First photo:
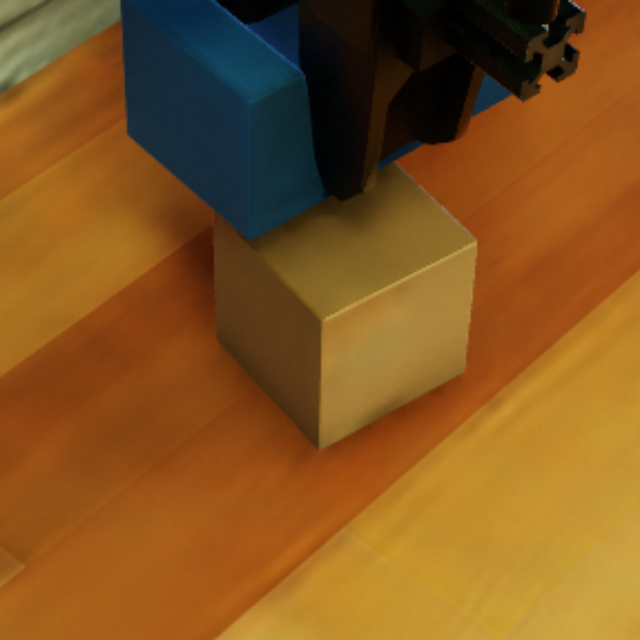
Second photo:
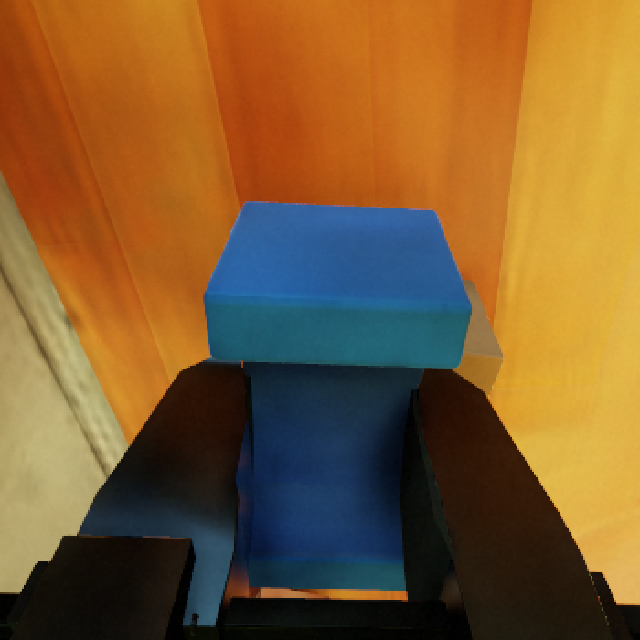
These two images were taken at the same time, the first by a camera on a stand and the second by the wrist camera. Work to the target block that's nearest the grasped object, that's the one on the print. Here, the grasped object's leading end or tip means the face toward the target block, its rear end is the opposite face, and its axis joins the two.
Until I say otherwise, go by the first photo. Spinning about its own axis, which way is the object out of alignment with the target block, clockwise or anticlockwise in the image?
It's out anticlockwise.
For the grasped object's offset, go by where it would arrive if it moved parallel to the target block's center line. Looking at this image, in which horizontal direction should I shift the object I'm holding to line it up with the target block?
To the right.
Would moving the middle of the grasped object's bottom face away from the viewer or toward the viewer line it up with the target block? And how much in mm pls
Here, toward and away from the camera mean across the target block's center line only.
Toward, 22.4 mm
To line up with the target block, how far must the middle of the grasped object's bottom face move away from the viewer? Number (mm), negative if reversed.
-22.4
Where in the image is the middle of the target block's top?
[344, 222]
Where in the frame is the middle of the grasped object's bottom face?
[337, 109]
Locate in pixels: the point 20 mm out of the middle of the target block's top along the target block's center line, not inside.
[348, 123]
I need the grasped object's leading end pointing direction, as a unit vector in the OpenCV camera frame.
[-0.10, 0.65, 0.76]
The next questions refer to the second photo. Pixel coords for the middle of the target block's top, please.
[416, 404]
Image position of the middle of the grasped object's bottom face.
[333, 357]
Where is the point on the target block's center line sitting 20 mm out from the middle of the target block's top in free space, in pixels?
[429, 484]
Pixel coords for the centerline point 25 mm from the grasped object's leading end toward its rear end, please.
[330, 462]
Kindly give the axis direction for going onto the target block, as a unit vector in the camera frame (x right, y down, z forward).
[0.00, -0.58, 0.82]
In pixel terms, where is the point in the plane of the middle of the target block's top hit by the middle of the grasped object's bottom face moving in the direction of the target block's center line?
[333, 348]
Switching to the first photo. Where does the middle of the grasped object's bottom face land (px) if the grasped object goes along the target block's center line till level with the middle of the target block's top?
[336, 122]
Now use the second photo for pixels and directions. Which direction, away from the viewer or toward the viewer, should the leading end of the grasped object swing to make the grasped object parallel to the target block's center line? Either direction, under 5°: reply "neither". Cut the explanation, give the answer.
neither
